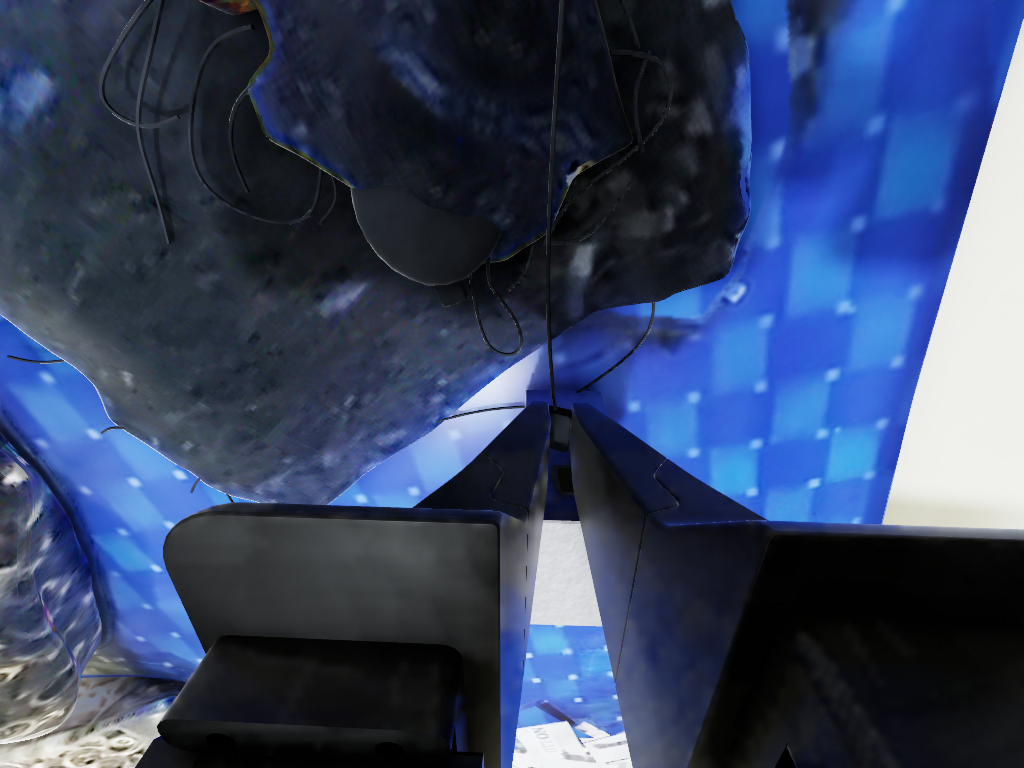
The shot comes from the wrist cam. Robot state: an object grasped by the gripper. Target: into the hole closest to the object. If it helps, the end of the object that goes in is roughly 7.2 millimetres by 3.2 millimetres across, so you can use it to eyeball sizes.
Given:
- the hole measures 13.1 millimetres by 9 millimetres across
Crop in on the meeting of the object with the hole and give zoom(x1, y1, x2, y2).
zoom(450, 340, 640, 530)
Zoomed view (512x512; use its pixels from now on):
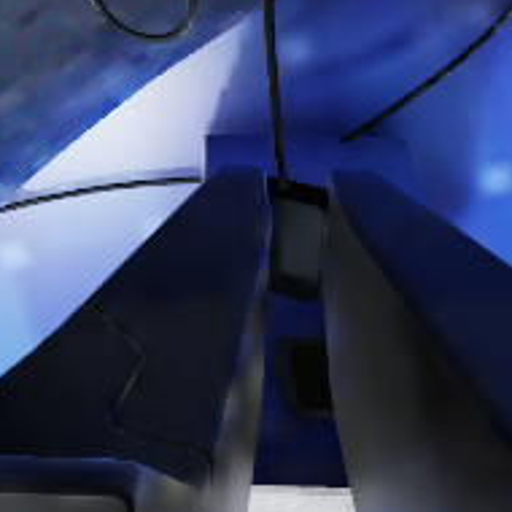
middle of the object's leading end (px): (286, 288)
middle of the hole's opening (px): (361, 377)
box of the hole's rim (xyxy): [291, 344, 437, 412]
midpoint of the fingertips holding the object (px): (281, 218)
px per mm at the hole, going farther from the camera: 7.2
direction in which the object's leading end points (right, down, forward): [-0.01, 0.88, 0.47]
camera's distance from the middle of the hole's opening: 11.2 cm
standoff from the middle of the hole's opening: 5.3 mm
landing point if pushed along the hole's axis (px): (283, 332)
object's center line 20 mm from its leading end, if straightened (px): (301, 103)

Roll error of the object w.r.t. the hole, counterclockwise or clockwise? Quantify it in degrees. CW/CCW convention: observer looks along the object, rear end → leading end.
clockwise, 23°

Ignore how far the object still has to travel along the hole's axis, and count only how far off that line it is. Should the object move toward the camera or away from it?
toward

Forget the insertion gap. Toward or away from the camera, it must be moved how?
Toward the camera

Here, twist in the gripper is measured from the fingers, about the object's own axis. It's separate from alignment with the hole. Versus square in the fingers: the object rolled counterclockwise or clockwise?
clockwise

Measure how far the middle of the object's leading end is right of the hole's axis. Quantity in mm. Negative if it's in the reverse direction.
-7.7
